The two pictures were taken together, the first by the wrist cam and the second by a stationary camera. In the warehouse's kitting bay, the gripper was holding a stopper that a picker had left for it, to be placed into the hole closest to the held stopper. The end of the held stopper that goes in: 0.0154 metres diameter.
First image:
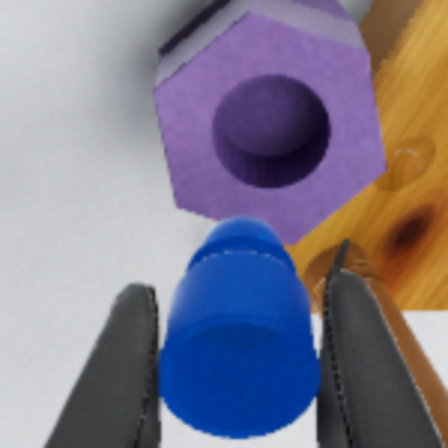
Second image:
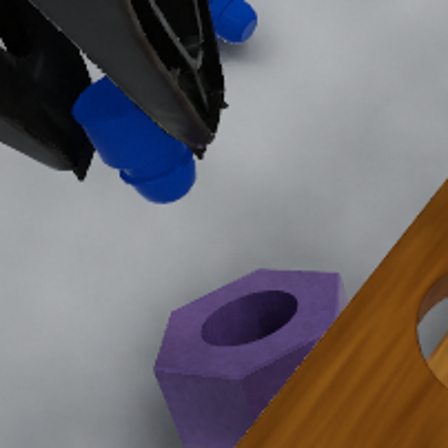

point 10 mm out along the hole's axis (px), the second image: (232, 269)
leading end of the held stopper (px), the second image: (173, 191)
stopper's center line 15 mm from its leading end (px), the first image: (239, 339)
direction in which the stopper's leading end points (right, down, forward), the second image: [0.27, 0.77, 0.57]
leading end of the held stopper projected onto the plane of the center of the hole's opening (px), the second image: (223, 329)
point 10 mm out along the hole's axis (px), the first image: (272, 159)
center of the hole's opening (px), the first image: (271, 132)
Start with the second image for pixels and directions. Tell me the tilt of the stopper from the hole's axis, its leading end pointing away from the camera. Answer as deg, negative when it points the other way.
11
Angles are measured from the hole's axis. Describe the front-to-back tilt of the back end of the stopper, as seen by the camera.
Leaning toward the camera
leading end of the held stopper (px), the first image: (242, 241)
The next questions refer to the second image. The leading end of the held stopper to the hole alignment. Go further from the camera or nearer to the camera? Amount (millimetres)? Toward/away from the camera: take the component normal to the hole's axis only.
0.6 mm further
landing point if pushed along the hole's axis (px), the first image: (243, 149)
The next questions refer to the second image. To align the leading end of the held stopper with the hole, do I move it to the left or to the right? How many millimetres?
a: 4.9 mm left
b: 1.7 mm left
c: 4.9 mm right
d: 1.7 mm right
c
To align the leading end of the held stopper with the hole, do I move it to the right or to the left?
right
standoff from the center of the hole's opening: 27.3 mm
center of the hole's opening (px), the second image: (249, 317)
